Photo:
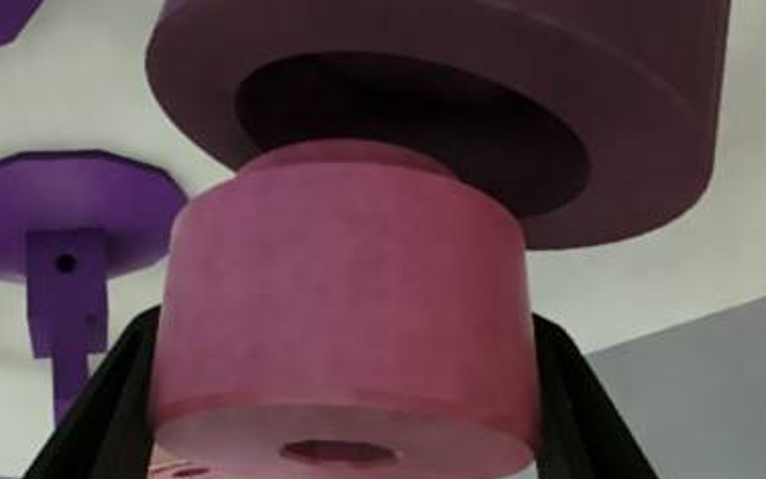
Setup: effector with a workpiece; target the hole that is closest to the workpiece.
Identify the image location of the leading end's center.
(344, 203)
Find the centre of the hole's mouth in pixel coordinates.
(402, 149)
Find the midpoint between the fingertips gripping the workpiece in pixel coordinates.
(341, 331)
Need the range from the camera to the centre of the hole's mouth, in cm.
17.8 cm
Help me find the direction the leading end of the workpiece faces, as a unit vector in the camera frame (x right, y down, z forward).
[0.07, -0.87, 0.49]
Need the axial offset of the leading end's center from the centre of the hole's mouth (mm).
11.3 mm
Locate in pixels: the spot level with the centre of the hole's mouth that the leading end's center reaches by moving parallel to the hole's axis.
(356, 158)
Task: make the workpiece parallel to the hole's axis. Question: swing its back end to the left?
Yes
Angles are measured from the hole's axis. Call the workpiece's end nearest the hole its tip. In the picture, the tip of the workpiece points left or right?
left
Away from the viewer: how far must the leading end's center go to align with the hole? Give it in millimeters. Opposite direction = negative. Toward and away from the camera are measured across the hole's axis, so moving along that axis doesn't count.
-10.9
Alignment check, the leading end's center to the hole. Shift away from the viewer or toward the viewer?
Toward
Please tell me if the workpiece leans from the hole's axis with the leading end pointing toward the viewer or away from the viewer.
Away
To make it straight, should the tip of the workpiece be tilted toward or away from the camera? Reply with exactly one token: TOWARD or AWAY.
TOWARD
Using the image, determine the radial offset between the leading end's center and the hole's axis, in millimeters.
14.4 mm
